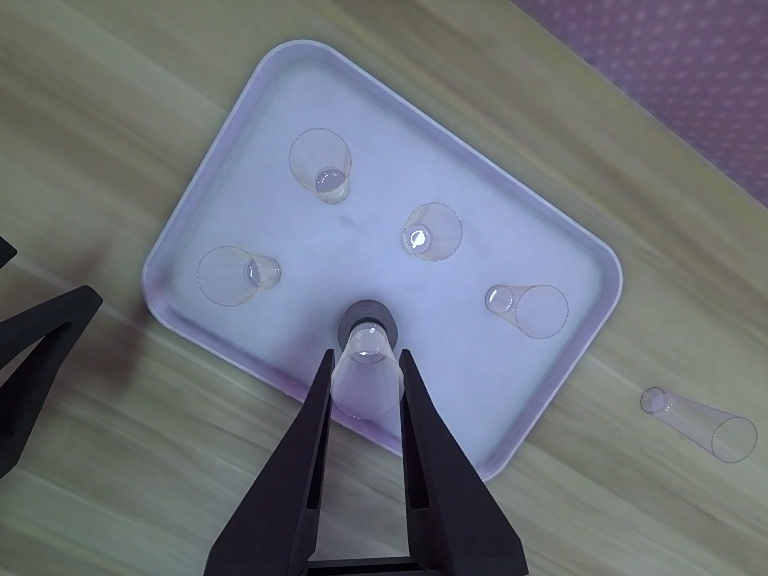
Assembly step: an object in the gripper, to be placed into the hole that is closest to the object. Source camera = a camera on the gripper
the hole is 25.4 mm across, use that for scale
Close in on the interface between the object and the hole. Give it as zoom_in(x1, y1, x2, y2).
zoom_in(310, 290, 430, 410)
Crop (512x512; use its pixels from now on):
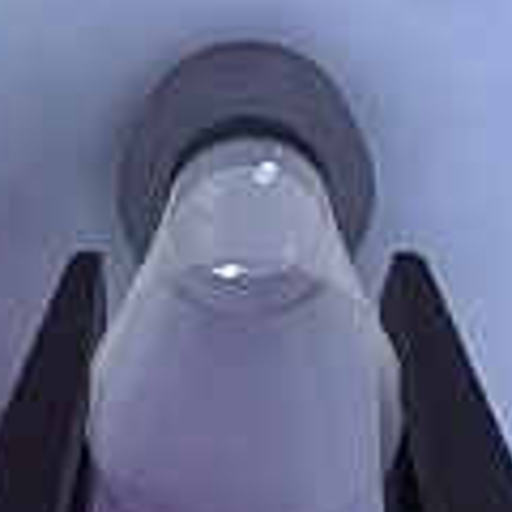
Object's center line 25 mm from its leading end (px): [246, 284]
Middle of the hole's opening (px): [247, 193]
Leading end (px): [249, 211]
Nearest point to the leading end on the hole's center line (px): [247, 213]
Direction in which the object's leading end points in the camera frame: [-0.04, -0.19, 0.98]

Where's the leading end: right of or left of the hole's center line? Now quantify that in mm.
0.2 mm right
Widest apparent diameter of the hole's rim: 161 px
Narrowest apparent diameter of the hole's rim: 156 px
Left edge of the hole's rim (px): [166, 195]
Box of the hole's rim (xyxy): [166, 114, 327, 271]

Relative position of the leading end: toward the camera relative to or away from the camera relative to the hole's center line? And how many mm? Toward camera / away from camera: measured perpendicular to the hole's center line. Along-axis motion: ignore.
0.4 mm toward

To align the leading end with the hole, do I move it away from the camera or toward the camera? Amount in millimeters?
0.4 mm away
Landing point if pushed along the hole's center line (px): [248, 191]

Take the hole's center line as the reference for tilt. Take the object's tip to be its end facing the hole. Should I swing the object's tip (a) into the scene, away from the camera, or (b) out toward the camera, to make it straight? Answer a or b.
a

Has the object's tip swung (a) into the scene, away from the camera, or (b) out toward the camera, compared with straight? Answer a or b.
b
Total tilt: 6°
